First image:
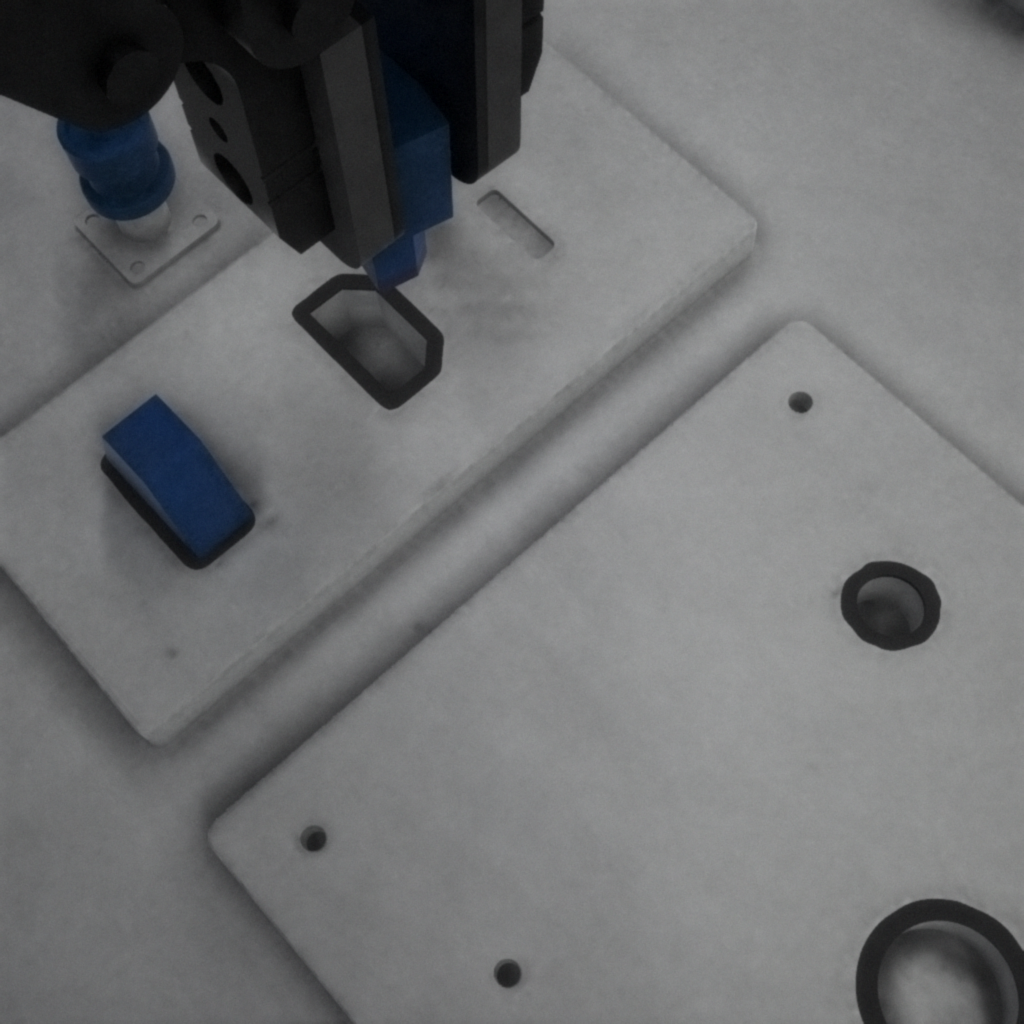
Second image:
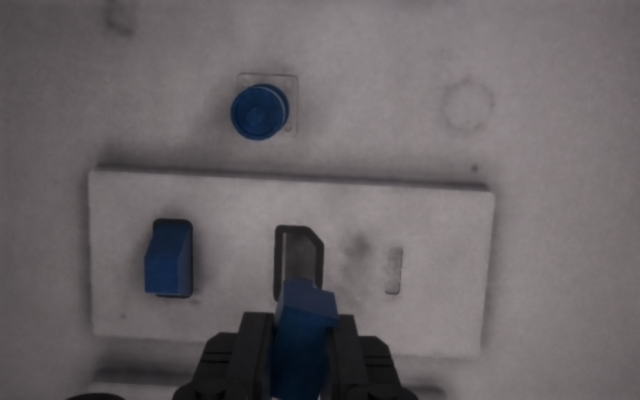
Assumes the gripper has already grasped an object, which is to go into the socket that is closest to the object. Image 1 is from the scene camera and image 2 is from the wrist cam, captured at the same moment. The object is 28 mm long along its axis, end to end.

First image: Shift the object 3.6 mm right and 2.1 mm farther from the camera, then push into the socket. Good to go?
Not yet. That move goes the wrong way. Tilt the object's rear end 3 degrees left and 2 degrees closer to the camera, pivoting on its leading end. Shift the object 3.6 mm left and 2.1 mm farther from the camera. Then guide it straight in.
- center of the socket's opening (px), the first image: (375, 333)
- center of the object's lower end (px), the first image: (376, 233)
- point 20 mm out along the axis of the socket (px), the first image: (354, 258)
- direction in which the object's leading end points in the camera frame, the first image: [0.01, 0.44, 0.90]
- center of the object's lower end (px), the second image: (298, 311)
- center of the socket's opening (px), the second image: (298, 265)
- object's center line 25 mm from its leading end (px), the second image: (298, 352)
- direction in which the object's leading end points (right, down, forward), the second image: [-0.02, -0.20, 0.98]
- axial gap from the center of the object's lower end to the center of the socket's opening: 27.5 mm
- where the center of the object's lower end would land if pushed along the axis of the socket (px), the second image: (305, 277)
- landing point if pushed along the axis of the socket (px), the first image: (402, 338)
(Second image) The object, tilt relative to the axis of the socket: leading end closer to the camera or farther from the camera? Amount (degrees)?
farther, 1 degree
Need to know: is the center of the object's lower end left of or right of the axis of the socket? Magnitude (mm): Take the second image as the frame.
right, 2.8 mm
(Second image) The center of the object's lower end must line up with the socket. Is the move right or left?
left
